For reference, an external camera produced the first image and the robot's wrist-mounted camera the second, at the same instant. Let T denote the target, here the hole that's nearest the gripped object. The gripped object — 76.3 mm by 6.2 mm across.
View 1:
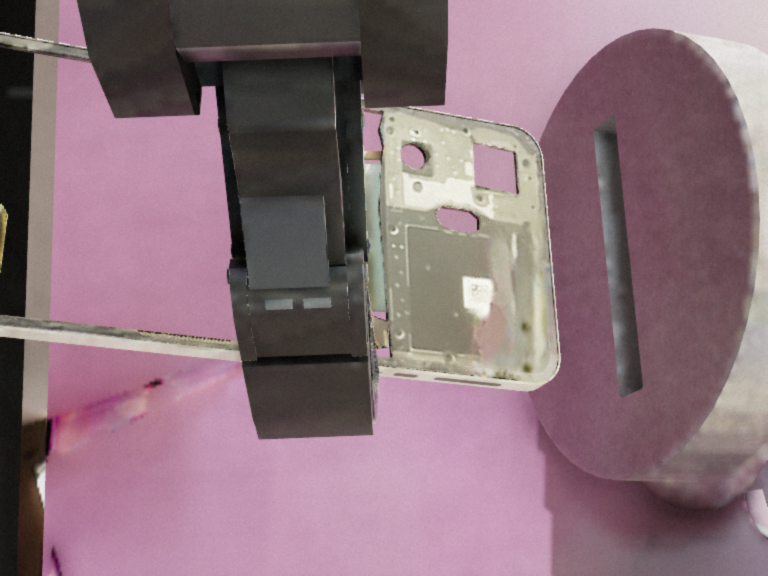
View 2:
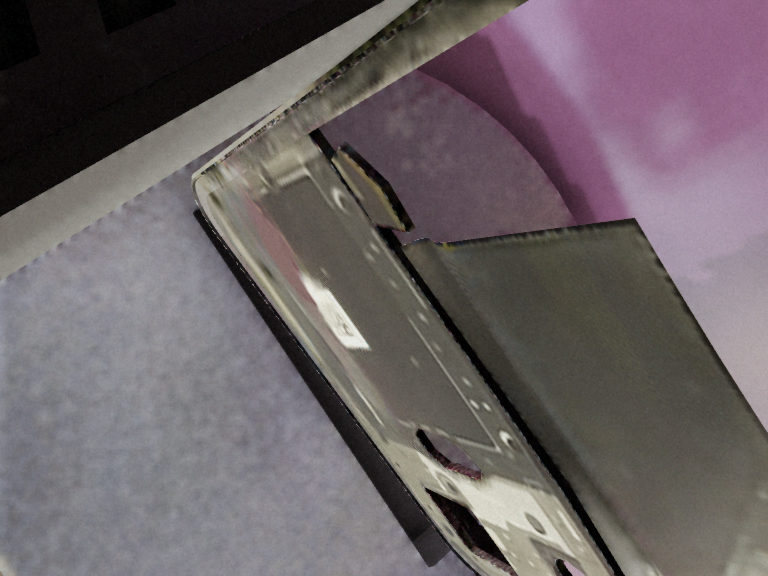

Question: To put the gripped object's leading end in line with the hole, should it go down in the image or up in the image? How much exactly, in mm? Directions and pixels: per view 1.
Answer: up, 3.3 mm
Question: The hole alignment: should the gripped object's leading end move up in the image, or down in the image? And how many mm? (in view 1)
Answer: up, 3.3 mm
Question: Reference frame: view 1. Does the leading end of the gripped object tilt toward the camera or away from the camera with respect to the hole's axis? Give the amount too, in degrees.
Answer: 0°
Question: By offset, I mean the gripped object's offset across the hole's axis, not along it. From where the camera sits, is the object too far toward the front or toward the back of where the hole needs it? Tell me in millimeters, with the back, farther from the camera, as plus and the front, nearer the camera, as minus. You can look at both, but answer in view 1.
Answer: -8.6 mm
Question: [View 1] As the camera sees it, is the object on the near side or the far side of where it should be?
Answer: the near side
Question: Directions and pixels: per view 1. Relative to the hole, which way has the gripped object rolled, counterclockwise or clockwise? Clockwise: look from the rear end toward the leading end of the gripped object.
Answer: counterclockwise
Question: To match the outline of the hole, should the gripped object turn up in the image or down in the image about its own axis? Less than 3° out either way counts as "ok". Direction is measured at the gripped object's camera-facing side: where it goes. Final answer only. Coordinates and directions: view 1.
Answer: down
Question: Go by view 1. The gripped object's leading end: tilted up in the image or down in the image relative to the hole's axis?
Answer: down
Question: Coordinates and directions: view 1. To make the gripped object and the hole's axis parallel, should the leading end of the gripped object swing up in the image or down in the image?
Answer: up
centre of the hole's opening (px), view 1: (617, 253)
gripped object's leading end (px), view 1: (546, 258)
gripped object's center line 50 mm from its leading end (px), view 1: (378, 233)
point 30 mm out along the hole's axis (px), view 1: (524, 243)
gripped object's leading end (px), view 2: (348, 381)
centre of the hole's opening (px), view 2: (341, 379)
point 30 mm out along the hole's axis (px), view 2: (409, 389)
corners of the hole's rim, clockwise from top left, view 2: (191, 210), (246, 176), (474, 528), (430, 569)
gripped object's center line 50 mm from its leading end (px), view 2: (544, 424)
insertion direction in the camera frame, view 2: [-0.40, 0.06, 0.91]
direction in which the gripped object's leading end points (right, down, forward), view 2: [-0.42, 0.02, 0.91]
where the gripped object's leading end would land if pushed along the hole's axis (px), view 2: (295, 373)
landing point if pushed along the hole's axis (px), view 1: (632, 266)
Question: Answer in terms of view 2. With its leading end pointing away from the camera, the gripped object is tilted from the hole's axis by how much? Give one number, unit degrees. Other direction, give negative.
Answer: -1
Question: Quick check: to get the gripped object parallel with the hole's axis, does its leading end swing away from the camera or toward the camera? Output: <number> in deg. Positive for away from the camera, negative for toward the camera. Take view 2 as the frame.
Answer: 1
